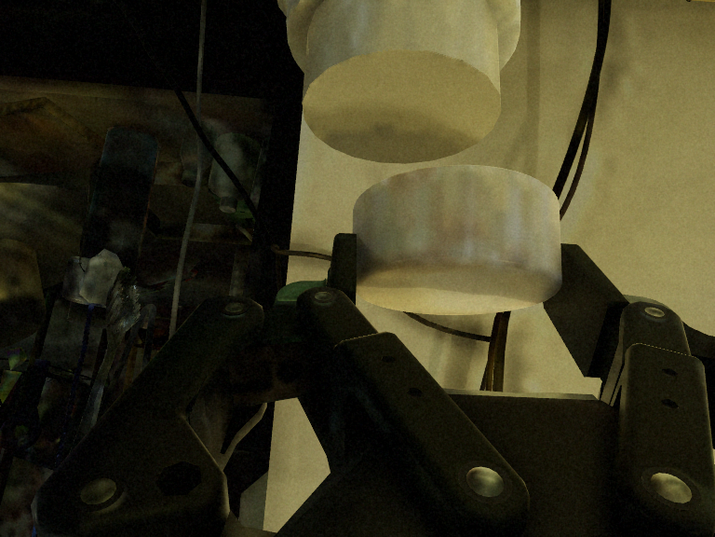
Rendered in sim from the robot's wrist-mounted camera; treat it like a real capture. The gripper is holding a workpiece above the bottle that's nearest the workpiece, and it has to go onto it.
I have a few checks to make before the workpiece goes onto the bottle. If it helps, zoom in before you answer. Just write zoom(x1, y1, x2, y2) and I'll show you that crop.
zoom(190, 10, 630, 450)
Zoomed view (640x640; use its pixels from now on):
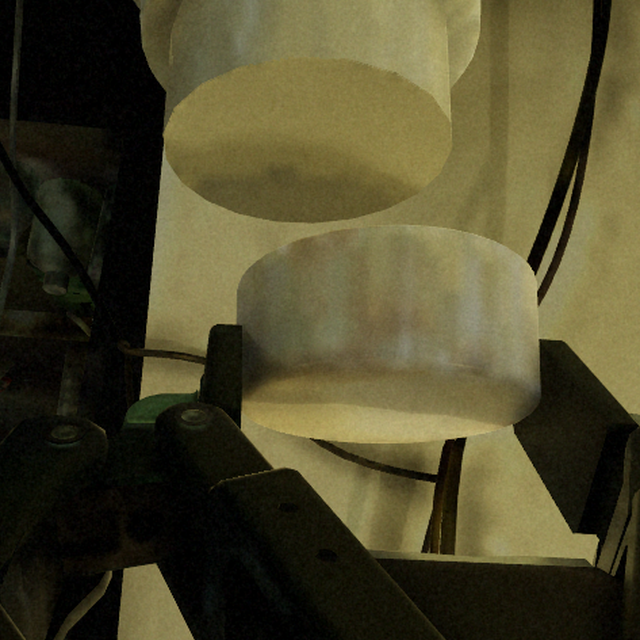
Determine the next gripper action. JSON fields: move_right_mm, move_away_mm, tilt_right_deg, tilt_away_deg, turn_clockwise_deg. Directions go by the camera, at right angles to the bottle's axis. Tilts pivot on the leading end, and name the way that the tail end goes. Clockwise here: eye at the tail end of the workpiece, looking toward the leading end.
{"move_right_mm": -15.3, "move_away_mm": -23.6, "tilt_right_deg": 0, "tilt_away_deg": 0, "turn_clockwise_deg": 0}
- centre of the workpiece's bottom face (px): (381,291)
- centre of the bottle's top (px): (305,154)
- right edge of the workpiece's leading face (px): (532,289)
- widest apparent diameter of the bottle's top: 286 px
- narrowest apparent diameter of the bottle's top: 164 px
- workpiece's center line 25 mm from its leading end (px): (383,404)
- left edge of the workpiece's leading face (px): (238,292)
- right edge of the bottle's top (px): (453,149)
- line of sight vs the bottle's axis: 57°
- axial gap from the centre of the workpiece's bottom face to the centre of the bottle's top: 18.7 mm
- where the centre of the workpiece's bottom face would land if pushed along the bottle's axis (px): (380,212)
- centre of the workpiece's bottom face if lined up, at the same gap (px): (304,241)
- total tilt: 0°
